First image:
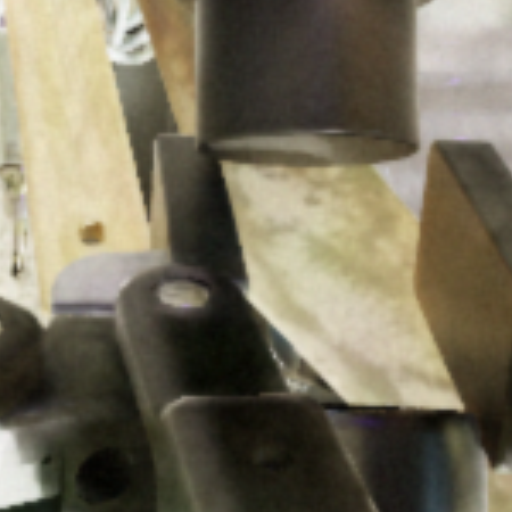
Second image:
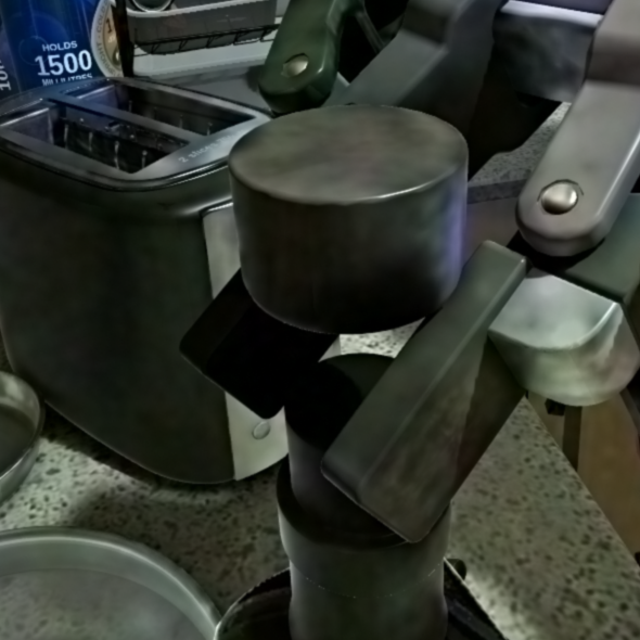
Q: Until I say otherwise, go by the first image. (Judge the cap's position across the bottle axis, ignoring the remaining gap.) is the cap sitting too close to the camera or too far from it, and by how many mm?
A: too far from the camera, 4.6 mm

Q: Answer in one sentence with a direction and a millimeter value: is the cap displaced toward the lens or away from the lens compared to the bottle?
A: It is displaced 4.6 mm away from the lens.

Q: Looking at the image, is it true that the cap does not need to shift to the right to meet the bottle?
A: Yes

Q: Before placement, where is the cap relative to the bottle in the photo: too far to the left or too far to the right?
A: It's too far to the right.

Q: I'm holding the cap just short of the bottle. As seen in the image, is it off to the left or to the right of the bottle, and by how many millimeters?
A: To the right, 3.0 mm
